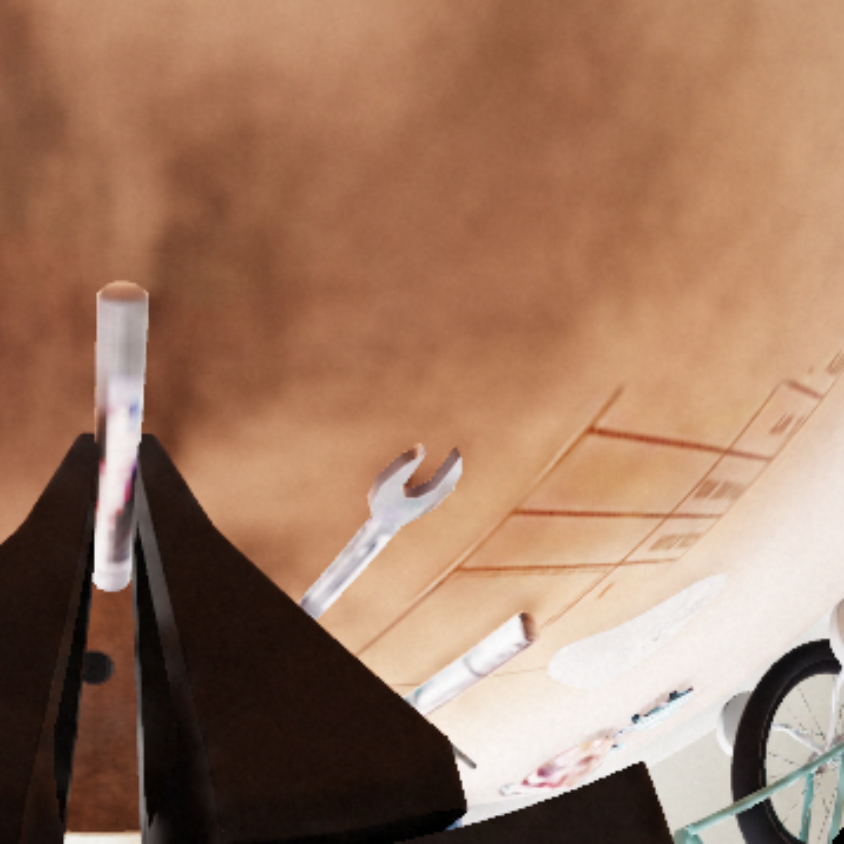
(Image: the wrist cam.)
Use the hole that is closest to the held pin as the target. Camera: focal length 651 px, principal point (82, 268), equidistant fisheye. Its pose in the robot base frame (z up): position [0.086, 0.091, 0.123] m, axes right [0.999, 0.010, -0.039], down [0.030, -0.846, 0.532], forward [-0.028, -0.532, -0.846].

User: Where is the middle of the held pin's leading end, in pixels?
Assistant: (111, 580)

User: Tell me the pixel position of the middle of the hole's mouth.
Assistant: (94, 667)

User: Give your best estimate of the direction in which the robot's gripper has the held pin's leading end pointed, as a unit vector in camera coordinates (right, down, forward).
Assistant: [0.00, 0.91, 0.42]

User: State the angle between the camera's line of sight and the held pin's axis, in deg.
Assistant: 38 deg

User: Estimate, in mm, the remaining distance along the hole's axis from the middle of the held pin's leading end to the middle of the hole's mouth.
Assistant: 25.4 mm

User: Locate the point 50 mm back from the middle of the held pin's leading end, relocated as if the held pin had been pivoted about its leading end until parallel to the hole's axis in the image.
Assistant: (125, 400)

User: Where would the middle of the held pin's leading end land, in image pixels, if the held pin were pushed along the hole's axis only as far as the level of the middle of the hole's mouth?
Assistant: (106, 634)

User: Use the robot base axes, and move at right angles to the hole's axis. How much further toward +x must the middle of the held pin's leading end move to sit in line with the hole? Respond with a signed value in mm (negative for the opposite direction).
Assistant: -2.5

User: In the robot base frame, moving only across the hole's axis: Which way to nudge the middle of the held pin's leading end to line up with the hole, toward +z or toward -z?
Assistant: +z

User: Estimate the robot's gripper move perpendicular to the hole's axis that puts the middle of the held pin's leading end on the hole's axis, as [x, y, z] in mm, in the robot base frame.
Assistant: [-2.5, 0.0, 8.7]

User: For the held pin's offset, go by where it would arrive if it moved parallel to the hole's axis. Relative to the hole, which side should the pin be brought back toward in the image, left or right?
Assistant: Left

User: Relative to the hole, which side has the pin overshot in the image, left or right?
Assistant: Right

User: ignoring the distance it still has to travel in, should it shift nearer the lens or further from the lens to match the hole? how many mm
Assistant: nearer the lens, 8.8 mm

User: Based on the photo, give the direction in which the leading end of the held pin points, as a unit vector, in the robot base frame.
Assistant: [0.01, -0.99, 0.13]

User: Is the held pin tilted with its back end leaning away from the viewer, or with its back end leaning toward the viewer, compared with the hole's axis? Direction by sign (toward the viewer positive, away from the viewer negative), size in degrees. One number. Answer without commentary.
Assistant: -8

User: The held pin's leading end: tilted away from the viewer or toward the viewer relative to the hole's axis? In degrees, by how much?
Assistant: Toward, 8 deg
